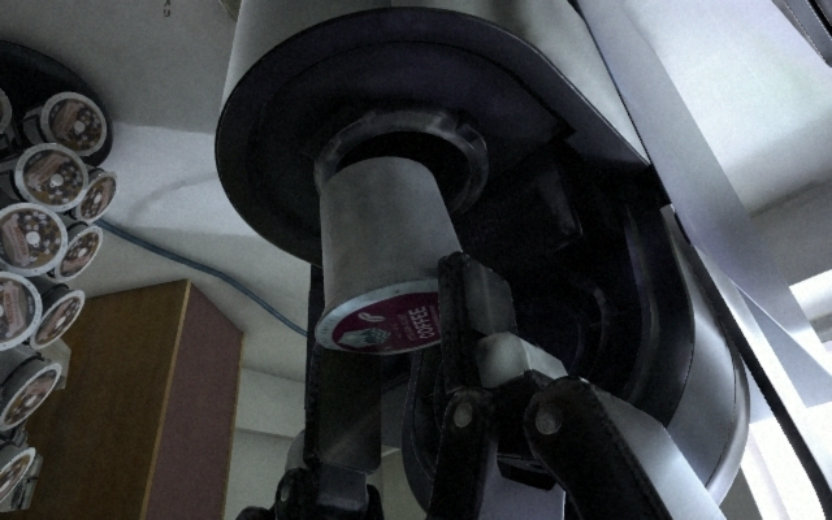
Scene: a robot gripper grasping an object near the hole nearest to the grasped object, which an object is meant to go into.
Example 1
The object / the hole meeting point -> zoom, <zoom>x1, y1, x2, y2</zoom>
<zoom>190, 50, 520, 380</zoom>
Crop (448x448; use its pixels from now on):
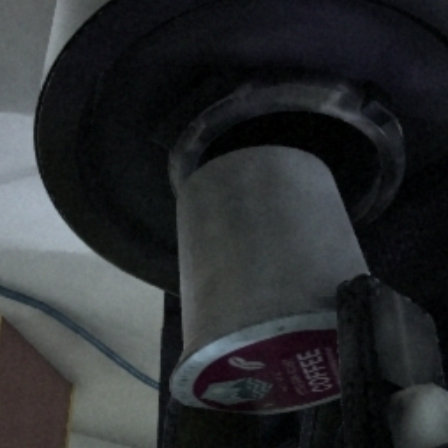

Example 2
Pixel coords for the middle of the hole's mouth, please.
(289, 185)

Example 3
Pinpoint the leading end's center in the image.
(255, 196)

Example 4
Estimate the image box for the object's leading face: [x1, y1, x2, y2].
[175, 143, 333, 241]

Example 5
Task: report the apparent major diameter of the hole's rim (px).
190 px

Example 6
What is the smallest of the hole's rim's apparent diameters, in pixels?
131 px

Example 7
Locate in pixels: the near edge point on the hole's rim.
(286, 111)

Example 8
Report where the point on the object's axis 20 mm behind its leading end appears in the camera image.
(271, 268)

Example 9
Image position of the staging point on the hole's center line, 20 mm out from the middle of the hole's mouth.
(295, 250)

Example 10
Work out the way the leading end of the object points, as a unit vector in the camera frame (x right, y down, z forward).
[-0.20, -0.86, 0.47]

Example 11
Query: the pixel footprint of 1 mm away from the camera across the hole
2.9

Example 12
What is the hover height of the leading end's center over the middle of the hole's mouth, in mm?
5.3 mm

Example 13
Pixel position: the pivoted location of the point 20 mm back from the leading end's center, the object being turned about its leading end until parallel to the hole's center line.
(259, 264)

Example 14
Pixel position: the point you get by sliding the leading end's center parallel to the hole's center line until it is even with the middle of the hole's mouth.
(254, 180)

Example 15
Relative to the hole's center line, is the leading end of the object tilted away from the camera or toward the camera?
toward

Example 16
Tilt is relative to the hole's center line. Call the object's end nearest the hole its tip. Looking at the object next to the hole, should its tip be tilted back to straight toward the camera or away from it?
Its tip should be tilted back away from the camera.

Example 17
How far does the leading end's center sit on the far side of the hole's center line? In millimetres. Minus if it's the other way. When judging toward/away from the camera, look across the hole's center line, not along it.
-2.6

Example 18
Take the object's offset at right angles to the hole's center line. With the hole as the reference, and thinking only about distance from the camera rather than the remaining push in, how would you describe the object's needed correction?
Further from the camera
